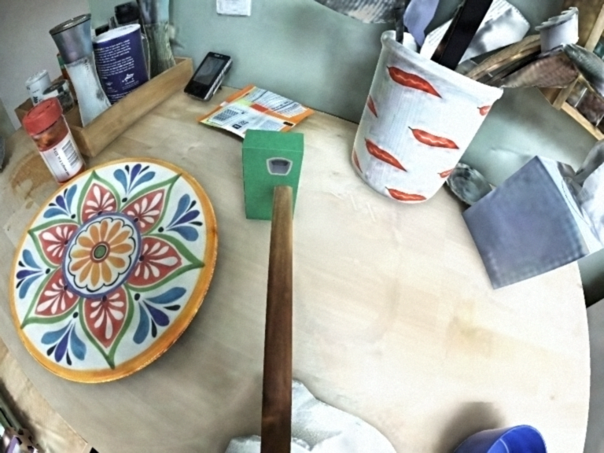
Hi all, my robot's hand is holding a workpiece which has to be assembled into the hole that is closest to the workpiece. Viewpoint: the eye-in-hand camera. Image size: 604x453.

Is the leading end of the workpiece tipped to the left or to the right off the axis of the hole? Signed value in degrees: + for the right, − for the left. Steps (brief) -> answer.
Leading end at (283, 190)
50 mm back along its center line: (280, 243)
If it were straight, that would be at (280, 243)
The difference has a component of 0.8 px to the right
At about 1.44 px/mm, that's 0.8 / 1.44 = 0.6 mm
Its tail end leans asin(0.6 / 50) = 1° that way, so its leading end points to the left
Answer: -1
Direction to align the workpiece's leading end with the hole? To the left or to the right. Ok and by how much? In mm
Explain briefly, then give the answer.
Leading end at (283, 190), hole at (279, 166)
Gap along the axis ≈ 20.0 mm
Pushed straight in, it lands at (284, 173)
Its miss has a component of 5.7 px to the right
Scale that way ≈ 1.18 px/mm
Offset = 5.7 / 1.18 = 4.8 mm
Answer: 4.8 mm left
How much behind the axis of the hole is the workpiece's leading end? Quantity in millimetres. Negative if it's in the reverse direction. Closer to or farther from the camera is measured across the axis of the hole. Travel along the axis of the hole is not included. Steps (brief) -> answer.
Leading end at (283, 190), hole at (279, 166)
Gap along the axis ≈ 20.0 mm
Pushed straight in, it lands at (284, 173)
Its miss has a component of 6.3 px away from the viewer
Scale that way ≈ 0.86 px/mm
Offset = 6.3 / 0.86 = 7.3 mm
Answer: 7.3
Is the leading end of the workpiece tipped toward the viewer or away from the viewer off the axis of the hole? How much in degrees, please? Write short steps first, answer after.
If it were straight, the workpiece would be seen about 47° from end-on
It's seen about 47° from end-on
Its tail end leans 47 - 47 = 0°
Answer: 0°
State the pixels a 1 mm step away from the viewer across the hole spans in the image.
0.9
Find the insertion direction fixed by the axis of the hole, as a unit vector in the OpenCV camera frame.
[0.00, -0.82, 0.58]
